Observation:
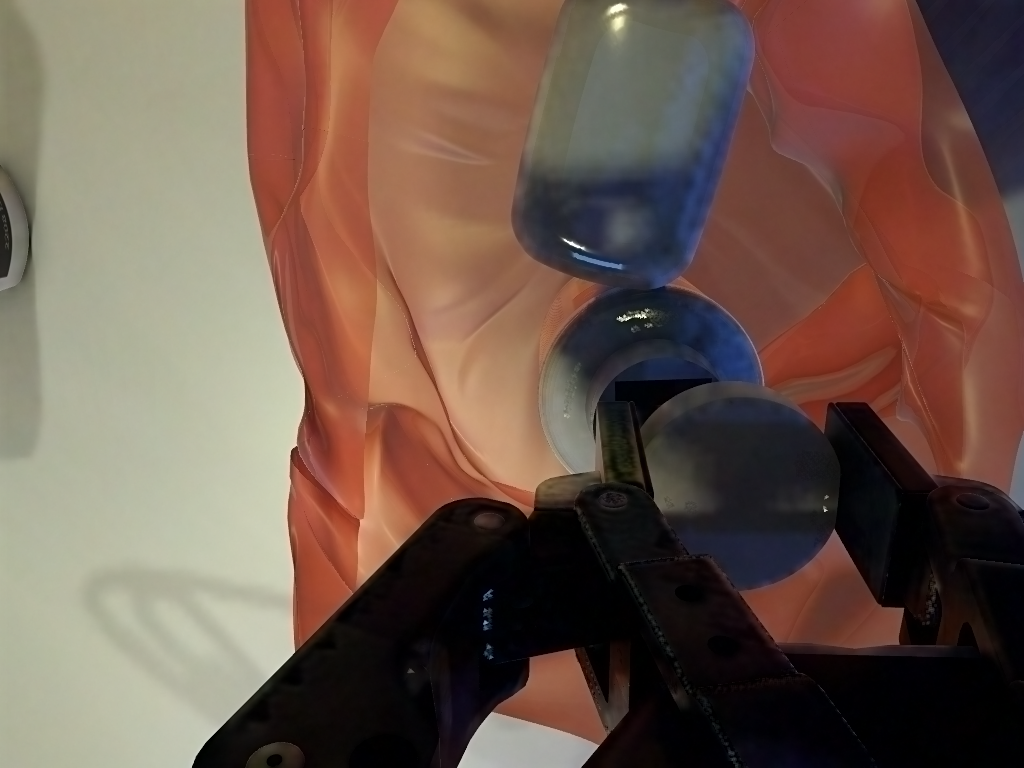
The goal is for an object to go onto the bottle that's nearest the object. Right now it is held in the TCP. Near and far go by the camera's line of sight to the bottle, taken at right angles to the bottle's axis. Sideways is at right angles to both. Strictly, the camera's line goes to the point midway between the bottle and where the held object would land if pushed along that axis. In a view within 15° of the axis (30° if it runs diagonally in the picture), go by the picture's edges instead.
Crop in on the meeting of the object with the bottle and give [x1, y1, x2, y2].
[530, 320, 880, 670]
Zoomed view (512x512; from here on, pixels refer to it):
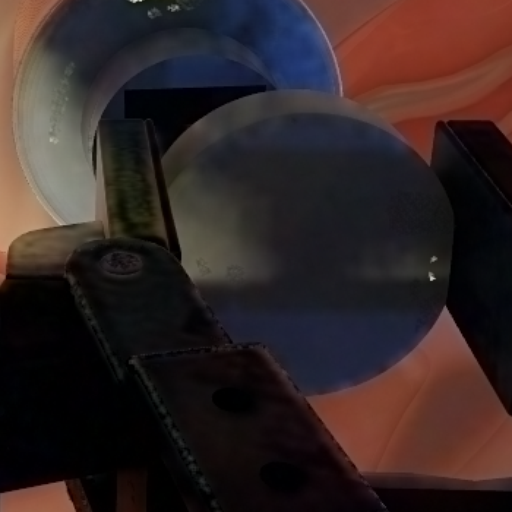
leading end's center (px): [285, 228]
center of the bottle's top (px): [195, 155]
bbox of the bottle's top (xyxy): [91, 53, 299, 252]
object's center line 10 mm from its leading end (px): [300, 258]
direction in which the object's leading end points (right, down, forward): [0.05, -0.28, 0.96]
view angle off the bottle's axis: 19°
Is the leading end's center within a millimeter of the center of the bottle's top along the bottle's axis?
no
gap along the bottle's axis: 20 mm
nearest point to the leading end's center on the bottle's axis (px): [215, 198]
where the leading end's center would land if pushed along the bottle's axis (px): [258, 182]
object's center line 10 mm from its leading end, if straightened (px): [301, 255]
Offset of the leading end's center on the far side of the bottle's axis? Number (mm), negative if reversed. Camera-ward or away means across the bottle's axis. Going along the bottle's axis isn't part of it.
8
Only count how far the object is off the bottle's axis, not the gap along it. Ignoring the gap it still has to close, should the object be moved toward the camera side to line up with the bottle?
Yes
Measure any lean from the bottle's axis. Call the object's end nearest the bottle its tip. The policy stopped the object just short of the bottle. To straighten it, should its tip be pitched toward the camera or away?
Its tip should be pitched away from the camera.
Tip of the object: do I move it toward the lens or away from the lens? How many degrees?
Away from the lens, 2°
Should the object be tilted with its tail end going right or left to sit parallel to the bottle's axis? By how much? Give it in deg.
right, 1°
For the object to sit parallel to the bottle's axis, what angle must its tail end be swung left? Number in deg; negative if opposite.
-1
